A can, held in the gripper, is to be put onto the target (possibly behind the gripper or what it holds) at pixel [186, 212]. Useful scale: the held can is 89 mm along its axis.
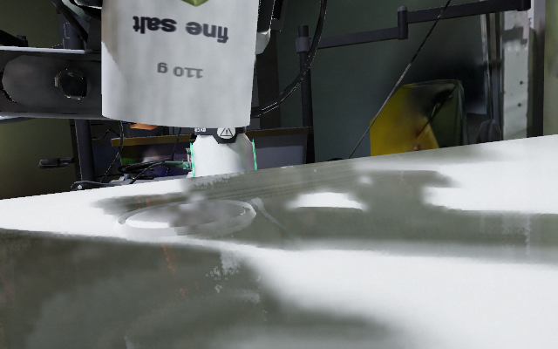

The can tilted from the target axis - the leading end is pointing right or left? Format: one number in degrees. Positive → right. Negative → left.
-7
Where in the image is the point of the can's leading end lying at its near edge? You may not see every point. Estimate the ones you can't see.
(178, 126)
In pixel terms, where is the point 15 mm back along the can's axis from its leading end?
(180, 63)
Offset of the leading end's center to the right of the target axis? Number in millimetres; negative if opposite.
0
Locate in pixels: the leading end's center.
(178, 118)
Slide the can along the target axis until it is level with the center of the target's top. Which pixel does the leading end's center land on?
(187, 212)
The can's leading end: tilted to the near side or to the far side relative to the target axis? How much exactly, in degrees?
8° to the far side
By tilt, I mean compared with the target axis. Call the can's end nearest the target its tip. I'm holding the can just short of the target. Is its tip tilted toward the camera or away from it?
Away from the camera.
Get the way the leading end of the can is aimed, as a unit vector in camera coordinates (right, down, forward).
[-0.09, 0.97, 0.22]
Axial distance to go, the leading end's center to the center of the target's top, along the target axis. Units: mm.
27 mm
